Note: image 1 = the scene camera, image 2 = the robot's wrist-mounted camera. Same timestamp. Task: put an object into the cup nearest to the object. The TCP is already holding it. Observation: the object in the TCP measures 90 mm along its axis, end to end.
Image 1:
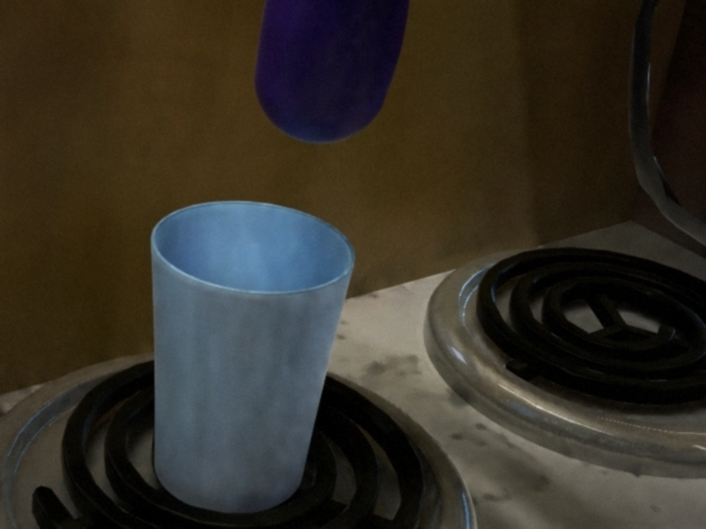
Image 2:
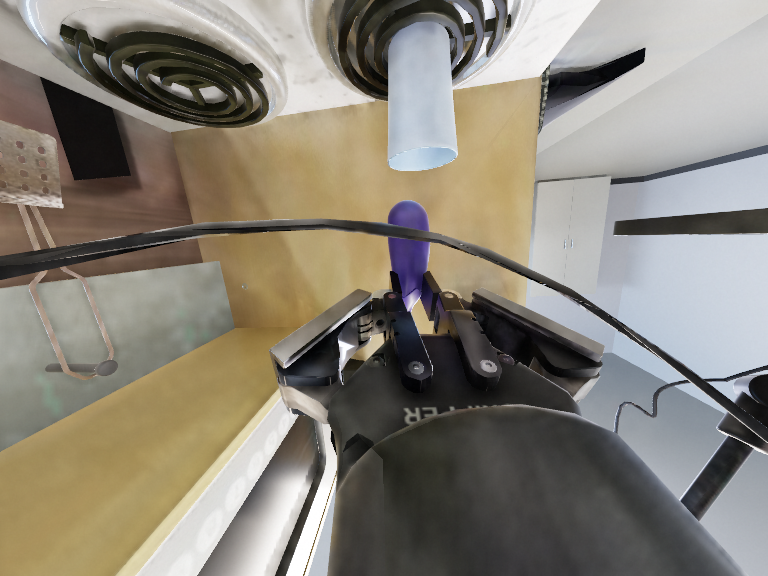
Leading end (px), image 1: (309, 137)
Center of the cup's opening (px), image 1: (254, 244)
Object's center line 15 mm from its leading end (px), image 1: (320, 78)
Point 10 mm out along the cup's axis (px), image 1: (258, 205)
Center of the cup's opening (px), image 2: (421, 160)
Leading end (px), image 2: (406, 200)
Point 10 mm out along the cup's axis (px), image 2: (422, 175)
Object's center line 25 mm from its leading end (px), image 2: (407, 235)
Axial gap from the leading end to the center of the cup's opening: 25.8 mm
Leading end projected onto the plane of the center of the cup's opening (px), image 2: (404, 162)
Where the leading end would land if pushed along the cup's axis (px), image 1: (296, 236)
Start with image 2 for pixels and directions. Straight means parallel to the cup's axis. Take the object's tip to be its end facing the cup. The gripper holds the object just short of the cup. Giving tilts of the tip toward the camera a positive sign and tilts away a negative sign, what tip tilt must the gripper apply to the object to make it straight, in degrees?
+5°
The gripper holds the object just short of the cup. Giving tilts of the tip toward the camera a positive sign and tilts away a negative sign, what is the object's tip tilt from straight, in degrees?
-5°
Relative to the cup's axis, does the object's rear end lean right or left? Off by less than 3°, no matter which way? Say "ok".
ok
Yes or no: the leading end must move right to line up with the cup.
Yes
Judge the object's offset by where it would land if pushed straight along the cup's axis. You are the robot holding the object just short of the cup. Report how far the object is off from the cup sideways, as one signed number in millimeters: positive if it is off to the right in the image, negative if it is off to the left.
-12.0 mm
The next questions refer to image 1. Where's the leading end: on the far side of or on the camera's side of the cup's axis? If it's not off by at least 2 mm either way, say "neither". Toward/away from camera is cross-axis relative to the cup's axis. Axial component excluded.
Far side
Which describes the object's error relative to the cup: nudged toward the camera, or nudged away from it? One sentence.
It's nudged away from the camera.
